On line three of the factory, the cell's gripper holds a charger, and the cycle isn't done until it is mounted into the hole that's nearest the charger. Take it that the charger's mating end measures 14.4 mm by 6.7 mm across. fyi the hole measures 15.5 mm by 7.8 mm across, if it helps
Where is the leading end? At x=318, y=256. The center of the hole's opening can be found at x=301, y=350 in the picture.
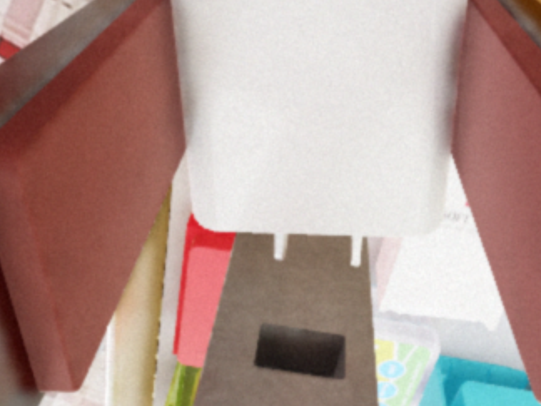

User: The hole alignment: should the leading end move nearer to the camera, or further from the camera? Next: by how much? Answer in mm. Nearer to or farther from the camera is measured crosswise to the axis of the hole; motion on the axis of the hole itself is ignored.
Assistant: nearer, 4.5 mm

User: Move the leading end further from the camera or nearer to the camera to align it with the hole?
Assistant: nearer

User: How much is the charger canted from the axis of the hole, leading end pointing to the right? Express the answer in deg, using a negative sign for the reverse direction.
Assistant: 10

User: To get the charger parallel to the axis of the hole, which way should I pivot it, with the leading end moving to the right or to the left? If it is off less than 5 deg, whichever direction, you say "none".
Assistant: left

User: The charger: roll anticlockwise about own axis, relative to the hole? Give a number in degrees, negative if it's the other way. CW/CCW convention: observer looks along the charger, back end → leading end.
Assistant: -3

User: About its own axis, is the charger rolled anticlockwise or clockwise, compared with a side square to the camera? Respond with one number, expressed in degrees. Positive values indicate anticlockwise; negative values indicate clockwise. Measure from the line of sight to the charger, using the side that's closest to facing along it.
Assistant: -5

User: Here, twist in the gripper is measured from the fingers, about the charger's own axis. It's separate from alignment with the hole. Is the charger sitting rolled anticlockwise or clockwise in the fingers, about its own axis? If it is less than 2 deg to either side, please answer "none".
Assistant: clockwise

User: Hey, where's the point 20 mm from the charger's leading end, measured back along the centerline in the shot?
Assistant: x=318, y=158

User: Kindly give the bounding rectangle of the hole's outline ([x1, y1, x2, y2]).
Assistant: [253, 322, 345, 380]

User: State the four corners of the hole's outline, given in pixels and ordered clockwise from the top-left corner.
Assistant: x=260, y=322, x=345, y=335, x=345, y=380, x=253, y=366

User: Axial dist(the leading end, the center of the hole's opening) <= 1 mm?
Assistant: no

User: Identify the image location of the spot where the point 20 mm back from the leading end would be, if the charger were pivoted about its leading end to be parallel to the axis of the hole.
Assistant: x=341, y=161

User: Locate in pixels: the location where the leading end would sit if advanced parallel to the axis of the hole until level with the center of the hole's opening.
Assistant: x=301, y=324

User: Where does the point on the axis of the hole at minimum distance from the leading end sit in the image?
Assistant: x=318, y=280

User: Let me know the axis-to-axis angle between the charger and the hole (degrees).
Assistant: 10 deg
